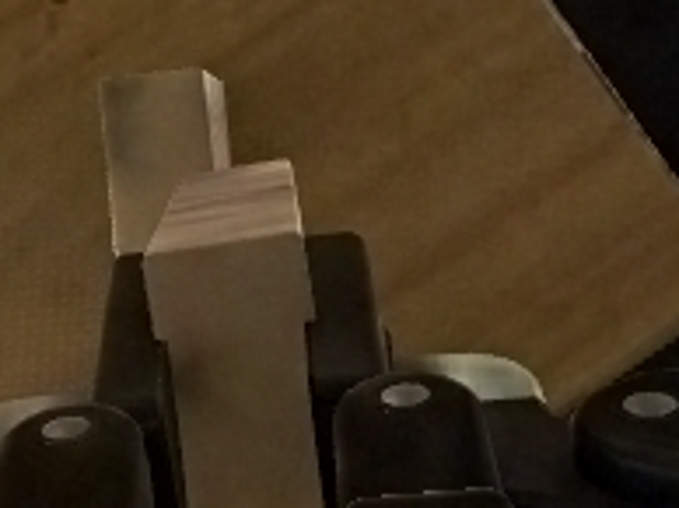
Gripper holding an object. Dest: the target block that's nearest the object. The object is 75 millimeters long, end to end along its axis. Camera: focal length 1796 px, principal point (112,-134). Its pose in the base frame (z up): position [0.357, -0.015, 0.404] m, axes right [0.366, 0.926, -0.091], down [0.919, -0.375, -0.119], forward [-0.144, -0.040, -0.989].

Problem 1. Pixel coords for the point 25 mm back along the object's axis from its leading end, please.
(250,288)
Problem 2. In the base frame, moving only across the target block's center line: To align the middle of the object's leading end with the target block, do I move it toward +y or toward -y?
-y
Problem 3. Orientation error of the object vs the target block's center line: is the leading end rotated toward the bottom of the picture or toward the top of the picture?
Up
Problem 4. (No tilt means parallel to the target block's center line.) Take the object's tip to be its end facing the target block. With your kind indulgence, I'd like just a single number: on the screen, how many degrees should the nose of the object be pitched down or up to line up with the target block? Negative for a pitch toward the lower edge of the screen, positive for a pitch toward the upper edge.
-2°
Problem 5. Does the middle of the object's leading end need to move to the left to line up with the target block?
Yes
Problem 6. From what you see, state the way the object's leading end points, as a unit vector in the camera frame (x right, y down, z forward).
[0.08, 0.08, 0.99]
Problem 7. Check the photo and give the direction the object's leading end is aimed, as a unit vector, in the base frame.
[-0.04, 0.00, -1.00]
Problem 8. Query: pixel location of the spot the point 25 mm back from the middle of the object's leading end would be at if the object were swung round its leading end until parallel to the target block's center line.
(247,280)
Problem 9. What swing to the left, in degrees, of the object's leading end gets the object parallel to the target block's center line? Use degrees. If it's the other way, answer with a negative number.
-1
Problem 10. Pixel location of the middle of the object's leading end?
(250,260)
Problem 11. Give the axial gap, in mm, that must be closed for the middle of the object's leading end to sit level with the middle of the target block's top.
Hard to tell when looking along the axis: roughly 0 to 20 mm. A side view would settle it.
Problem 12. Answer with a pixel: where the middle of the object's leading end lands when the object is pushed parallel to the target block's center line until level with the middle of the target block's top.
(251,254)
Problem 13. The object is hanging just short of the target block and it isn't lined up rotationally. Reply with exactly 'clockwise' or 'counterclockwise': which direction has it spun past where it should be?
counterclockwise
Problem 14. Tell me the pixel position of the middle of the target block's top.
(159,162)
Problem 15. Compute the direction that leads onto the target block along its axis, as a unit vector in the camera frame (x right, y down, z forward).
[0.09, 0.12, 0.99]
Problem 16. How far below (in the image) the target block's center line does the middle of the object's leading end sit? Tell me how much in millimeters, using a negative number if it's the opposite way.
+12.4
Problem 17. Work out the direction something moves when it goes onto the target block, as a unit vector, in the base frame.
[0.00, 0.00, -1.00]
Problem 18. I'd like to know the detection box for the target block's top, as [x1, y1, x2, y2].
[95, 66, 223, 259]
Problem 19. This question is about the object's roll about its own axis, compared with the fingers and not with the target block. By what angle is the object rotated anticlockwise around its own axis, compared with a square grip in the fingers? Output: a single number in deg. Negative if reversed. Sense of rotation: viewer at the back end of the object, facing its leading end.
+3
